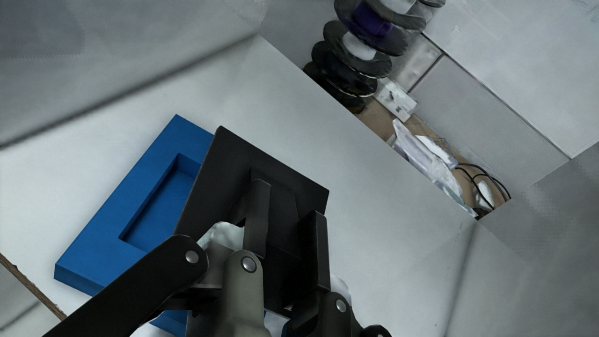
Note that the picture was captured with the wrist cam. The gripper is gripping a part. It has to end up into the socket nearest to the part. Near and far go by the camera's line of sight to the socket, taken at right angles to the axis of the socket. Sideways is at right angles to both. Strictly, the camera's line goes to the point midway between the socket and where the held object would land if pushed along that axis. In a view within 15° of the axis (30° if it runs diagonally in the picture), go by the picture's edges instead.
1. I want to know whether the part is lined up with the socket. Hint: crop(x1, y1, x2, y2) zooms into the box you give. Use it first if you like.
crop(20, 7, 350, 337)
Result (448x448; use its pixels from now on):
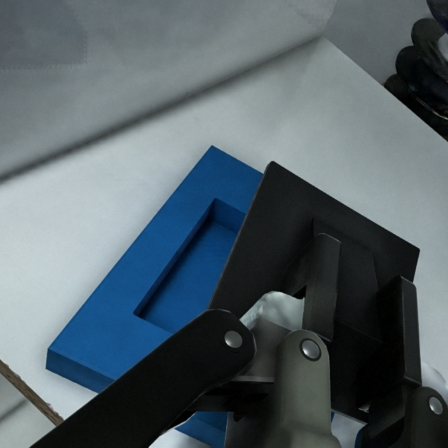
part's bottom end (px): (319, 294)
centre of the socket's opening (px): (250, 287)
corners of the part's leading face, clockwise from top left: (266, 165), (413, 252), (375, 430), (186, 352)
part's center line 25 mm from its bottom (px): (361, 273)
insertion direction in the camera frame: [-0.45, 0.57, 0.68]
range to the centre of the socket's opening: 24.9 cm
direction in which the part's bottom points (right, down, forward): [-0.59, 0.34, 0.74]
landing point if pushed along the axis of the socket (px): (266, 361)
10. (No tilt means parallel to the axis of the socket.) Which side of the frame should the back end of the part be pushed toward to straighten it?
Left
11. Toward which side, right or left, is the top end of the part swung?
right
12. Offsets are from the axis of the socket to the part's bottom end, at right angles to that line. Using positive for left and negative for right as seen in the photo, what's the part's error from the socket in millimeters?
-23 mm
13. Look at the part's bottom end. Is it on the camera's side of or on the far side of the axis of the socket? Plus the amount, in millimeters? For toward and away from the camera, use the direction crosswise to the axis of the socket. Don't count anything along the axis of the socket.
camera's side, 25 mm
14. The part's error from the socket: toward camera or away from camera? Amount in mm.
Toward camera, 25 mm.
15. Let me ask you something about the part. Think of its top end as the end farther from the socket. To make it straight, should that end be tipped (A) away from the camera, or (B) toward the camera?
A
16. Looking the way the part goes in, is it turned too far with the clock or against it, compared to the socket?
Against it
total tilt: 16°
